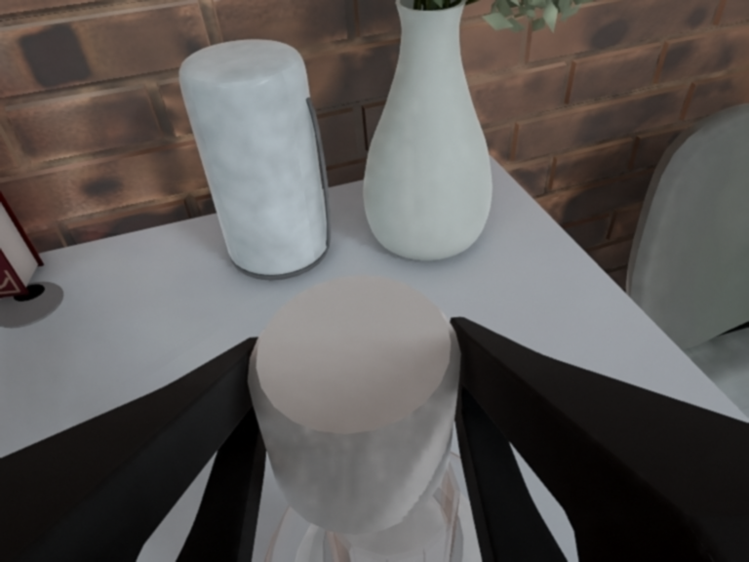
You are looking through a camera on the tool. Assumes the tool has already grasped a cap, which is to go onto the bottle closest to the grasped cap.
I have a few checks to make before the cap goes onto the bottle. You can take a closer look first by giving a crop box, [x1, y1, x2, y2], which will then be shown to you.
[220, 252, 530, 562]
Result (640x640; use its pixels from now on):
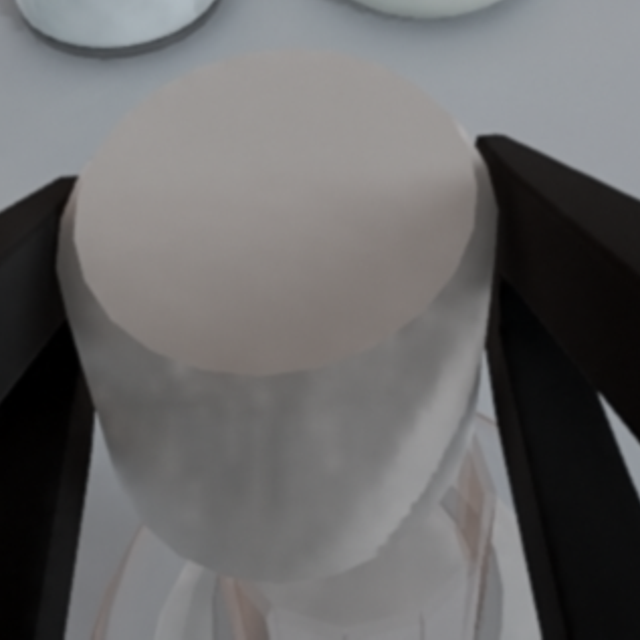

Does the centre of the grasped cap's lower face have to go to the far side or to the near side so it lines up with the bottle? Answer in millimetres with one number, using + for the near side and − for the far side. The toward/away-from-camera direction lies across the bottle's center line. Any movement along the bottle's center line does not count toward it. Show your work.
Leading end at (292, 386), bottle at (349, 489)
Gap along the axis ≈ 22.6 mm
Pushed straight on, it lands at (305, 497)
Its miss has a component of 3.4 px to the near side
Scale that way ≈ 8.57 px/mm
Offset = 3.4 / 8.57 = 0.4 mm
=> -0.4

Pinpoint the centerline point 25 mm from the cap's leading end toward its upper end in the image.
(278, 226)

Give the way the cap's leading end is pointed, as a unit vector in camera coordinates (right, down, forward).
[0.03, 0.73, 0.69]

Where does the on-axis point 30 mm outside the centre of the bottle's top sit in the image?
(339, 335)

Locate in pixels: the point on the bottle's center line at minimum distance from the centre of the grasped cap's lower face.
(342, 378)

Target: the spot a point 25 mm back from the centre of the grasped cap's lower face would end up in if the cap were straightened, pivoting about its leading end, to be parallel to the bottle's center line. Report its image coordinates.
(273, 223)
